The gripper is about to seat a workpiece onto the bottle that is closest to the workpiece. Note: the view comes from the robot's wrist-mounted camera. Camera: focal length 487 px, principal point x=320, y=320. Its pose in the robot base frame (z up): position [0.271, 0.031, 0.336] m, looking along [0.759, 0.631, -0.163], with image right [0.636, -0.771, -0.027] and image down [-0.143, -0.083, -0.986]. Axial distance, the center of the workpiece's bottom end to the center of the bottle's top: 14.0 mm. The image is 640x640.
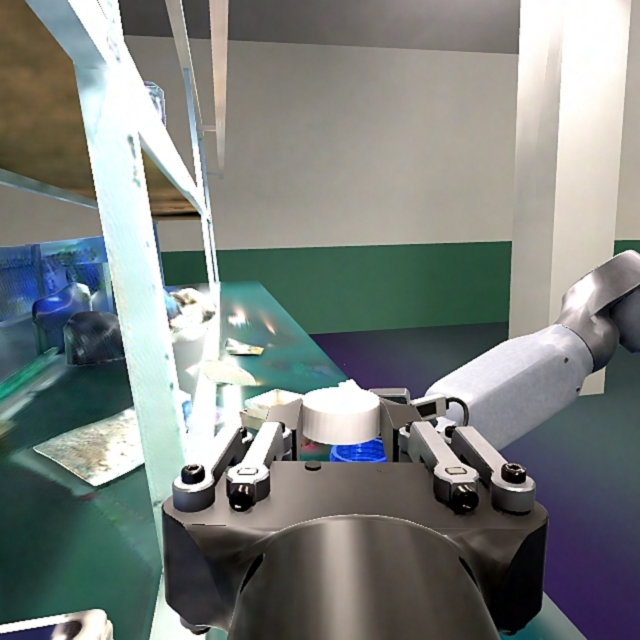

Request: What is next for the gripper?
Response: Shift the workpiece 1.00 cm right and 0.93 cm away from the camera. Then push it straight on.

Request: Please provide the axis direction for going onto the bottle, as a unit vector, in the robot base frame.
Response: [0.00, 0.00, -1.00]

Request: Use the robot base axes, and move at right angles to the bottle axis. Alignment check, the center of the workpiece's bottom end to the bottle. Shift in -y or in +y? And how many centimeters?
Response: 0.26 cm -y

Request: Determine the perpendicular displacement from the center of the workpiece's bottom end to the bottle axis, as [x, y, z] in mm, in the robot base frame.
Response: [13.4, -2.6, 0.0]
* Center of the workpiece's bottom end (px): x=340, y=429
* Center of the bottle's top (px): x=362, y=449
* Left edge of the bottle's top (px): x=331, y=449
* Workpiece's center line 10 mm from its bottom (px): x=340, y=408
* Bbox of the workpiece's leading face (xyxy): [301, 416, 380, 445]
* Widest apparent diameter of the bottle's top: 62 px
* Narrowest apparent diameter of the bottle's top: 26 px
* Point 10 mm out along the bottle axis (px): x=362, y=429
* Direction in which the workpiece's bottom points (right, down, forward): [0.00, 0.99, 0.15]
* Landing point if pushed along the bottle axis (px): x=341, y=457
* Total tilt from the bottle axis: 2°
